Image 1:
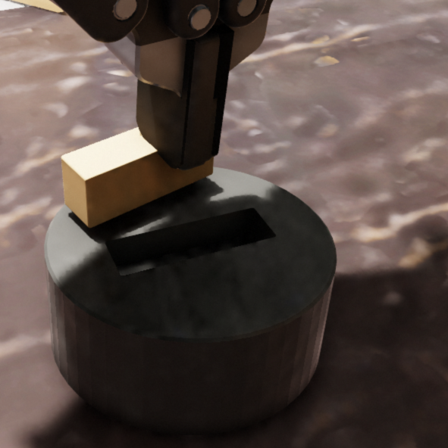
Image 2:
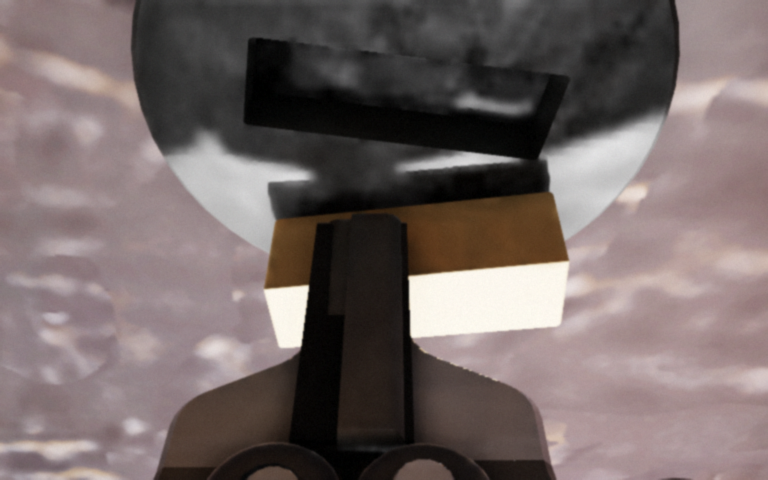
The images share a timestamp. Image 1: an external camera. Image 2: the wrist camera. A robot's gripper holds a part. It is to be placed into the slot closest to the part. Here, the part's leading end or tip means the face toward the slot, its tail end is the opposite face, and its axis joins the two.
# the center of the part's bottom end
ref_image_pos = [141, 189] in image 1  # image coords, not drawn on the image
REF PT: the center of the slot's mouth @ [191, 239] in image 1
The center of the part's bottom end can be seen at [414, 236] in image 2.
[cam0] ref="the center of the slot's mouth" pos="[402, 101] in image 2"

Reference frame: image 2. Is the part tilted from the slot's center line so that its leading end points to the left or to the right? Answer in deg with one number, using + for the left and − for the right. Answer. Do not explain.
+1.3
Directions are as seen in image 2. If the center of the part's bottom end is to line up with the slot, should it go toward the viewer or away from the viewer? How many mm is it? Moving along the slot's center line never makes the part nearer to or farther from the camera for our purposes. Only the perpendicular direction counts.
Toward, 22.1 mm
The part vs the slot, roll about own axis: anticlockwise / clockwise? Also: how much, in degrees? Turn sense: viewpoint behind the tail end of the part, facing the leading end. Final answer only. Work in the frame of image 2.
Anticlockwise, 14.7°
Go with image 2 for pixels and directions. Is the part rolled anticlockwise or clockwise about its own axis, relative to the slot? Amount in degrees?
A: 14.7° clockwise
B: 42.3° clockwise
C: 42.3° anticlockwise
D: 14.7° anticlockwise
D
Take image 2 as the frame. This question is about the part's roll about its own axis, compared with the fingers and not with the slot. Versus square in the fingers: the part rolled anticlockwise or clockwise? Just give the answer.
Anticlockwise
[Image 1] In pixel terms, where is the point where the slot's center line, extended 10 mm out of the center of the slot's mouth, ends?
[193, 207]
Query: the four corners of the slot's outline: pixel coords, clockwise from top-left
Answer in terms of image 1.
[100, 242], [253, 207], [279, 236], [121, 276]
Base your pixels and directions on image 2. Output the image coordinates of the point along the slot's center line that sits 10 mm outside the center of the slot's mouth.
[401, 143]
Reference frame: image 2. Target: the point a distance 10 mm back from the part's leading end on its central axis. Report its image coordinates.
[415, 283]
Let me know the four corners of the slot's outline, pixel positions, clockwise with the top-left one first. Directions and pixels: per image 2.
[244, 33], [571, 76], [543, 161], [243, 124]
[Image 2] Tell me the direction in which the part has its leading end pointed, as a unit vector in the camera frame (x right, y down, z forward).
[0.01, -0.67, 0.74]
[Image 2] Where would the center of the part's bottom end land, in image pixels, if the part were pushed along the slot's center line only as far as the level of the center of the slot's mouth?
[414, 223]
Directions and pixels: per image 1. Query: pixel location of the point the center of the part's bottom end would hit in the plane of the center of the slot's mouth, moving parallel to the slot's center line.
[141, 198]
